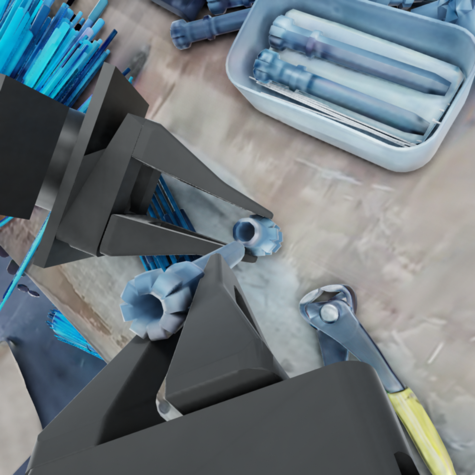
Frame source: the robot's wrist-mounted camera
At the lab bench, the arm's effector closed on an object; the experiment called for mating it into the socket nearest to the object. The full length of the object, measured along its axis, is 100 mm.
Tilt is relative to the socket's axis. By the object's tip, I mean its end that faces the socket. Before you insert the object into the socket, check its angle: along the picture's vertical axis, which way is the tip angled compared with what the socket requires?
Up
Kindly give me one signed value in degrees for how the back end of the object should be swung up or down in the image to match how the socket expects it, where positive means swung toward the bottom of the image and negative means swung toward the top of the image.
-10°
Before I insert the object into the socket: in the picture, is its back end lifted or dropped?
Dropped
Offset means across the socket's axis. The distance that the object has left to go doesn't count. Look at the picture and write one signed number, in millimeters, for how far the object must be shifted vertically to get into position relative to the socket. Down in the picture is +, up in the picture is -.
-9.3 mm
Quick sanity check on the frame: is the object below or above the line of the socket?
Below
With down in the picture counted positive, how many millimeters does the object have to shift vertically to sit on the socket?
-9.3 mm
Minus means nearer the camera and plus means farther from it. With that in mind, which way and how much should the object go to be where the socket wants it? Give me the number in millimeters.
+2.2 mm
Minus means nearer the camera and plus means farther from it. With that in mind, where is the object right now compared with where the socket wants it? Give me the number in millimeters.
-2.2 mm
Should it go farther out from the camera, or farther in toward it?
Farther out from the camera, 2.2 mm.
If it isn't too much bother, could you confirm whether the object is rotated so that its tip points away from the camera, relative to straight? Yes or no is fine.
Yes
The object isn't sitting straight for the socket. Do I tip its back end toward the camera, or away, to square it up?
Away
